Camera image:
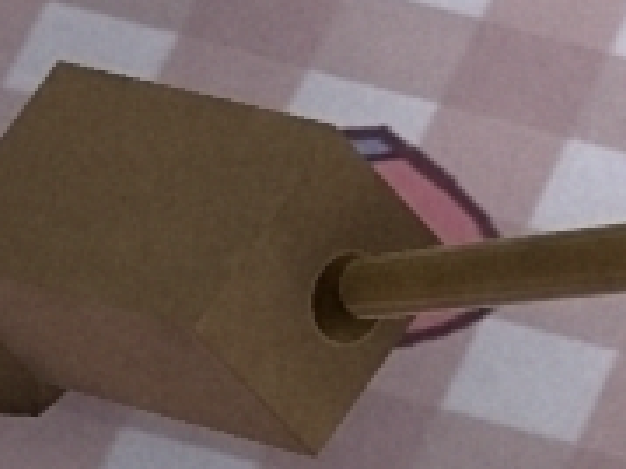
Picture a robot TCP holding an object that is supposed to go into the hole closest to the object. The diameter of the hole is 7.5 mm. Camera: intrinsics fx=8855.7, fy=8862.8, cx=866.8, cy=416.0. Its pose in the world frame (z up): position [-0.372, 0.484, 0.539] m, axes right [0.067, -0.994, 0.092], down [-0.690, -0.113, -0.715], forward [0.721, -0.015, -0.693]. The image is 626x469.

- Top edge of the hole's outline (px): [359, 253]
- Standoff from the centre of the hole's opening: 2.7 mm

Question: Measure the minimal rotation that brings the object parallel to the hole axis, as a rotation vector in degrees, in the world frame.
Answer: [5, -10, -7]
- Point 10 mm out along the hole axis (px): [422, 316]
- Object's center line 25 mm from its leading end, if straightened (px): [544, 337]

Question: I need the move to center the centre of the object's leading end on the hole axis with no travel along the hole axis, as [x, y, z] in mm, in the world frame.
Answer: [0.1, -1.1, -1.5]

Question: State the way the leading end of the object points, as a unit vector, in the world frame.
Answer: [0.43, 0.67, -0.61]
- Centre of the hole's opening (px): [348, 297]
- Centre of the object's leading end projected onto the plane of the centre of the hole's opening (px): [336, 284]
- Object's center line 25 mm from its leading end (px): [557, 265]
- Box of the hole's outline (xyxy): [312, 253, 384, 342]
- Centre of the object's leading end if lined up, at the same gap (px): [367, 302]
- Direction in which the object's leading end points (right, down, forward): [-0.69, 0.06, 0.72]
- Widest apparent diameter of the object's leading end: 61 px
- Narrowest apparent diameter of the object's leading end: 46 px

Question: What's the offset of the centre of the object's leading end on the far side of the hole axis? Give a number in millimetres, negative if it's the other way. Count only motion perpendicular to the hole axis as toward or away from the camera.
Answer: -1.6

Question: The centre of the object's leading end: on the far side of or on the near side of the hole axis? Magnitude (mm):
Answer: Near side, 1.6 mm
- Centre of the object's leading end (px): [355, 289]
